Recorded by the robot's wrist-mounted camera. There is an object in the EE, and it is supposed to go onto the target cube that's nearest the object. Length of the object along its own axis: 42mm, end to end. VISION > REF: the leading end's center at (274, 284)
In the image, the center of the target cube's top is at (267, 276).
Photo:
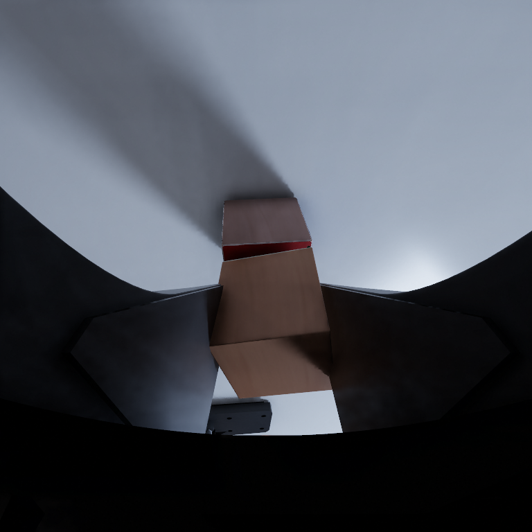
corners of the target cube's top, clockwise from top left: (220, 244), (313, 239), (304, 301), (229, 306)
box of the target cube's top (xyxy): [220, 239, 313, 306]
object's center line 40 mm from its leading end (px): (277, 363)
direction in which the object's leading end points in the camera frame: [0.00, -0.65, 0.76]
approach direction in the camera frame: [-0.09, -0.65, 0.75]
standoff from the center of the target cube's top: 6 mm
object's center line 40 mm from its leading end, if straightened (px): (286, 363)

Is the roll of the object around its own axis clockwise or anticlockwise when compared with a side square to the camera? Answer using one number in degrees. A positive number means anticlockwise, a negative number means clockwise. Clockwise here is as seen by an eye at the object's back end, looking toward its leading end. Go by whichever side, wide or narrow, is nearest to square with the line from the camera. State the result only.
9

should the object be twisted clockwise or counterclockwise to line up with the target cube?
clockwise

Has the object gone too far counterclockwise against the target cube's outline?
Yes

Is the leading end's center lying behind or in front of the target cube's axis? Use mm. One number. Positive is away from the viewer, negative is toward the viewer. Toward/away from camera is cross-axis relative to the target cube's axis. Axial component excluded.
0

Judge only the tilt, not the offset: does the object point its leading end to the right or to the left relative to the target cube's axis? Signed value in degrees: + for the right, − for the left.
5

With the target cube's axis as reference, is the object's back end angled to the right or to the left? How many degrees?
left, 5°

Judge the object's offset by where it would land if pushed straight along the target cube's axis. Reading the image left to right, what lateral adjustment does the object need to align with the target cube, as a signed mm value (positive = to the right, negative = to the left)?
-3 mm

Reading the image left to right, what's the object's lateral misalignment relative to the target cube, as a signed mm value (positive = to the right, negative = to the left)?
+3 mm

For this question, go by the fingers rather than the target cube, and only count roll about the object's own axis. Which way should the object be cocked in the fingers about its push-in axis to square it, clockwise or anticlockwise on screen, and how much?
clockwise, 12°
